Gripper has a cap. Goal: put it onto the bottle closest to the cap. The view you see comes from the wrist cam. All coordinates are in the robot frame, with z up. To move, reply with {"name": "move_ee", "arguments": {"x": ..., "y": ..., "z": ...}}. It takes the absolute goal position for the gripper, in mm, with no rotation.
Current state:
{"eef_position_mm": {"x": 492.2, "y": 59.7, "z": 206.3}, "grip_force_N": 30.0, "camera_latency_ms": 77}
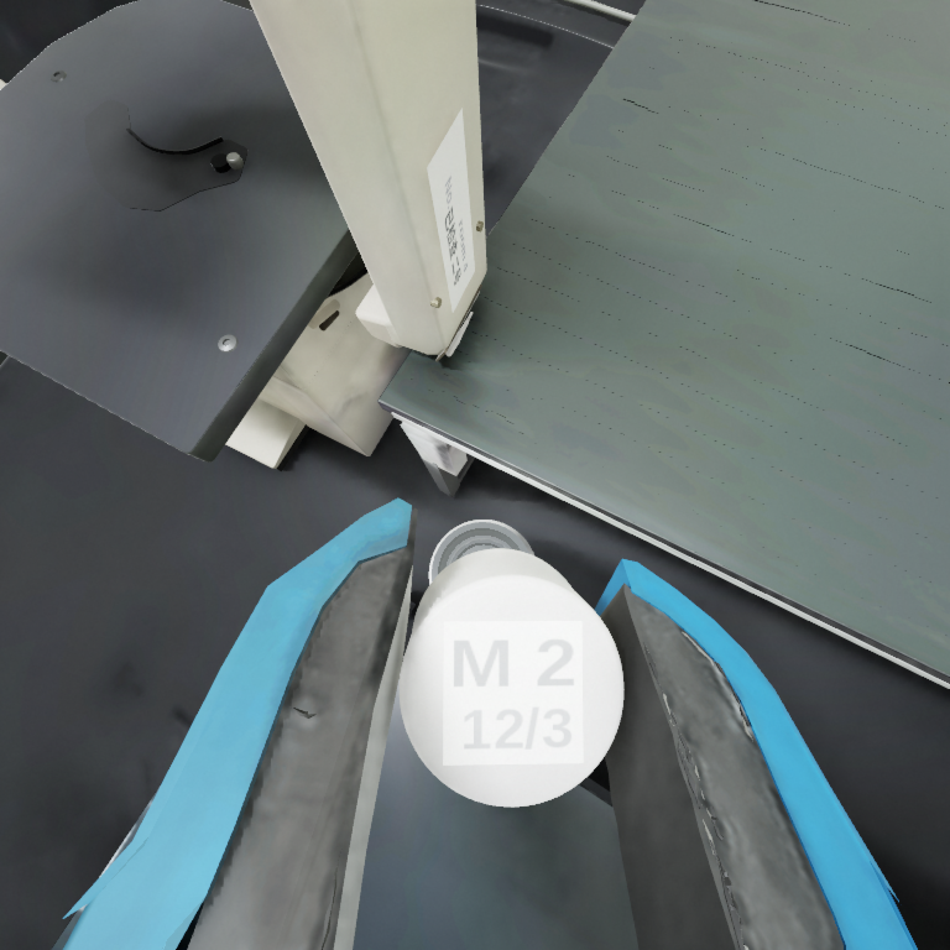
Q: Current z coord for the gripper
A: 206.3
